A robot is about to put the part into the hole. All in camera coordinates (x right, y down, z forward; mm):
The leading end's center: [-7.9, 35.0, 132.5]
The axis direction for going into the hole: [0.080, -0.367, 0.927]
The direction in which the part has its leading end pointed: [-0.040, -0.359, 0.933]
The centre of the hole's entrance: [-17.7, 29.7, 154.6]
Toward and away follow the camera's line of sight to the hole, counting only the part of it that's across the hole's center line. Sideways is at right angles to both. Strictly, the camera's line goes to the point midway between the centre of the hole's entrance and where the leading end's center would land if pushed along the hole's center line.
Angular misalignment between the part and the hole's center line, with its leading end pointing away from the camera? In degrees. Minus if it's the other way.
2

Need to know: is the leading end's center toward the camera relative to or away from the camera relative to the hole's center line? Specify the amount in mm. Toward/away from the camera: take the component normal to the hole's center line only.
toward, 6.2 mm

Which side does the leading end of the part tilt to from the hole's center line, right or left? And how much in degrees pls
left, 6°

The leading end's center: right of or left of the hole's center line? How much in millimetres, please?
right, 10.4 mm
